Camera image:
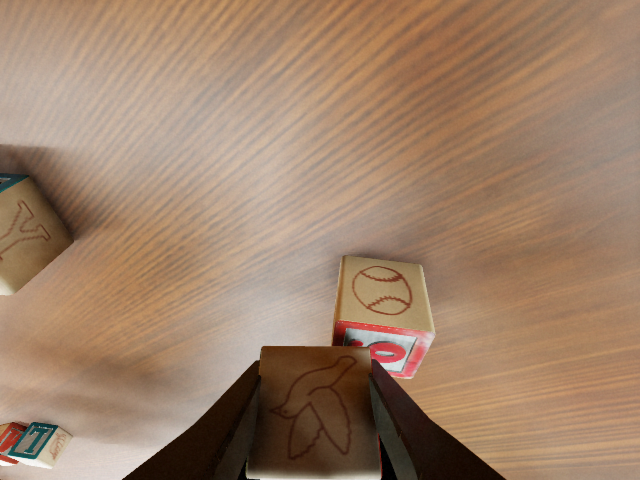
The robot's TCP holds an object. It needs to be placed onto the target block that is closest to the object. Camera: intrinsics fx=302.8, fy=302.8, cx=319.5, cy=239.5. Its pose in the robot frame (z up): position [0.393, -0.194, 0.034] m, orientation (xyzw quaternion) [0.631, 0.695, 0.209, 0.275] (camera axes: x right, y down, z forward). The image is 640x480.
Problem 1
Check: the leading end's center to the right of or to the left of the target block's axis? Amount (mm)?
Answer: 19.3 mm left

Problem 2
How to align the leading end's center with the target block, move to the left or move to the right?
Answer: Right

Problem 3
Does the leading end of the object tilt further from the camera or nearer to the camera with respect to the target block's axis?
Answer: Nearer

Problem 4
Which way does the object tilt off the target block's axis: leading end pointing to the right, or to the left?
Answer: Left

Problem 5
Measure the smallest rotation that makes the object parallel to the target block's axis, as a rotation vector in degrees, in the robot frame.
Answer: [7, -12, 0]

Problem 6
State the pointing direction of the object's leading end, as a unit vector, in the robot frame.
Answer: [-0.21, -0.12, -0.97]

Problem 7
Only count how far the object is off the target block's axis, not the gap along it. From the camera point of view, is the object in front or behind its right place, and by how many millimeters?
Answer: In front, 1.0 mm

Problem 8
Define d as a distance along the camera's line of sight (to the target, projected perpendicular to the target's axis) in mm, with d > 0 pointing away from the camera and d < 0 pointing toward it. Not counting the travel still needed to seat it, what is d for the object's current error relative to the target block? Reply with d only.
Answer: -1.0
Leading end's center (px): (316, 360)
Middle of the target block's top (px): (377, 352)
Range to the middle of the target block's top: 10.7 cm
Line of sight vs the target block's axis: 60°
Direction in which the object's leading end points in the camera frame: [0.01, -0.79, 0.61]
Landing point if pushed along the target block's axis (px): (318, 345)
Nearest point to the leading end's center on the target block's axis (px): (377, 367)
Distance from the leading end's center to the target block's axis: 19.4 mm
